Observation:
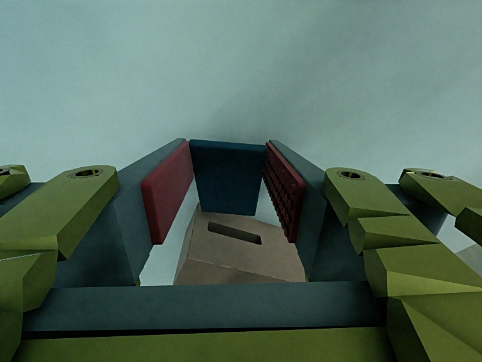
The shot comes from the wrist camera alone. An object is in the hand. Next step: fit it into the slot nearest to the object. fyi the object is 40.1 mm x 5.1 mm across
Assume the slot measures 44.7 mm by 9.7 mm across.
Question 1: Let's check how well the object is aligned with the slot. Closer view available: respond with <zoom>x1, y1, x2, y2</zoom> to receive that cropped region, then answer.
<zoom>130, 110, 330, 310</zoom>
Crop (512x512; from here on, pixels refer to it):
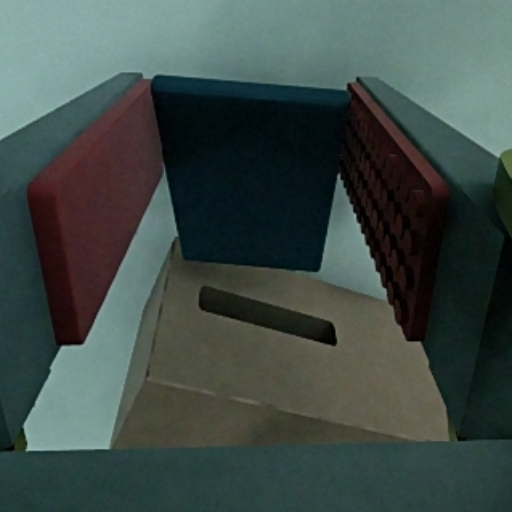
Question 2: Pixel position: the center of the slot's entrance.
(270,316)
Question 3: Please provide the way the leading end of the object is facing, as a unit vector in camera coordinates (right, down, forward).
[-0.04, 0.67, 0.74]
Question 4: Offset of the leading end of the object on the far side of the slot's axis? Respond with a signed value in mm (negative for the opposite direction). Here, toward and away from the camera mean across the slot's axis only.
1.6
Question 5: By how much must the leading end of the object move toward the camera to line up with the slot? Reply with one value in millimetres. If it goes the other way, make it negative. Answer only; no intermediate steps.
1.6
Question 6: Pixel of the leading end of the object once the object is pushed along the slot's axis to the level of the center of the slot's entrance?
(235,290)
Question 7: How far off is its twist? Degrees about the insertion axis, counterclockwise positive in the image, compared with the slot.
-4
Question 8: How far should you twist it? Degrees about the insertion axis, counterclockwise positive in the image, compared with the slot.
+4
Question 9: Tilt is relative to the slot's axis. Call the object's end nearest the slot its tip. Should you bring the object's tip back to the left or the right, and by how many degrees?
The left, 14°
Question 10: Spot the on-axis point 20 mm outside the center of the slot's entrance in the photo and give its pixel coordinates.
(299,270)
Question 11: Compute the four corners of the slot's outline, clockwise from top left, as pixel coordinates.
(200,284), (333,322), (338,347), (197,309)
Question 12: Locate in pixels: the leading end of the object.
(251,260)
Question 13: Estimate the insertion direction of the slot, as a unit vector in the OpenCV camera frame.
[-0.42, 0.77, 0.48]
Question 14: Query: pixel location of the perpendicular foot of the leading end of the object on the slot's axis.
(288,287)
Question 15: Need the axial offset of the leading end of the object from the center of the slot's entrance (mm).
12.8
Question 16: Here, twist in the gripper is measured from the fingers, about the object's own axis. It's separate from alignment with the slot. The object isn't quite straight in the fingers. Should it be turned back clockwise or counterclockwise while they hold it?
It should be turned back counterclockwise, 6 degrees.
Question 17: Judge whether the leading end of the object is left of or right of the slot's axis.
left
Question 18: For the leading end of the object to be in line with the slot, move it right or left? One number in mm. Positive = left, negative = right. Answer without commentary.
-13.0
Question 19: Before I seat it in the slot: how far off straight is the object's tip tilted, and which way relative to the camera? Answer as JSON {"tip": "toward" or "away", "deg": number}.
{"tip": "away", "deg": 23}
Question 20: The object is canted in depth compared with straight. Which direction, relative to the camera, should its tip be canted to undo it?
Toward the camera
